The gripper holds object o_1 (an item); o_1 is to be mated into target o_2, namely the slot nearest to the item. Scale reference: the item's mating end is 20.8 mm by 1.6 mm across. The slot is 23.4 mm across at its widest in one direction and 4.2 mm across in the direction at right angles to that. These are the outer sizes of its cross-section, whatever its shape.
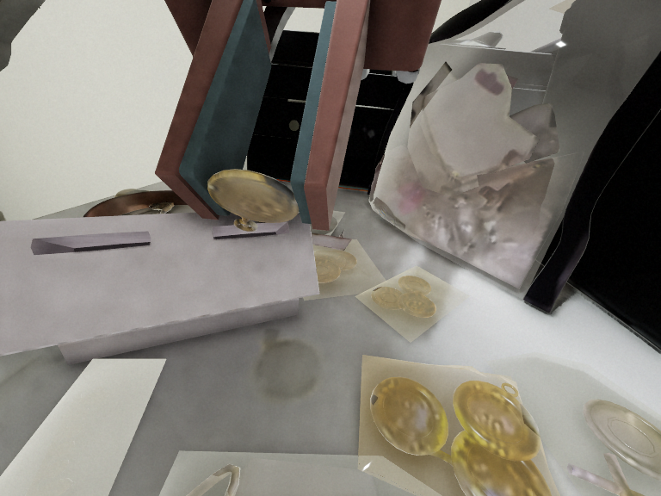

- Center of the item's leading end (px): (244, 229)
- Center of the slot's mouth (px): (252, 230)
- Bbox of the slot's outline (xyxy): [211, 221, 289, 239]
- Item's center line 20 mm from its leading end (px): (254, 201)
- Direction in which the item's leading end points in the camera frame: [-0.41, 0.26, 0.87]
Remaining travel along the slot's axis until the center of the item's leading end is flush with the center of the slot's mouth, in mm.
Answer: Unclear when looking along the axis: roughly 0 to 3 mm. A look from the side would settle it.
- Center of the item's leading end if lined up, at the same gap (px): (253, 229)
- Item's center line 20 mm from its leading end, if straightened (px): (252, 213)
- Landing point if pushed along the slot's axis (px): (244, 229)
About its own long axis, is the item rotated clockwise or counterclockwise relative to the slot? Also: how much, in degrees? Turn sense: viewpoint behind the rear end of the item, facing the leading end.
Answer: 20° clockwise
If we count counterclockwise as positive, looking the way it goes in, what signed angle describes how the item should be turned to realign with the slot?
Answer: 20°
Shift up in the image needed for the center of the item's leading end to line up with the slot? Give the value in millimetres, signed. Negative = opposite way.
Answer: 0.0
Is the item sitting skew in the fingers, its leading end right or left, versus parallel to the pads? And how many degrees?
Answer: 26° left
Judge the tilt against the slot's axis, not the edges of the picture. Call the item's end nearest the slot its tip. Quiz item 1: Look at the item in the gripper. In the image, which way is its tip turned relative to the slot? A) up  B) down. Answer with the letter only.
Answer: B
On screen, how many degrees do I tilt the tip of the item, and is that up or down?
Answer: 9°, up
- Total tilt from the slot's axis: 9°
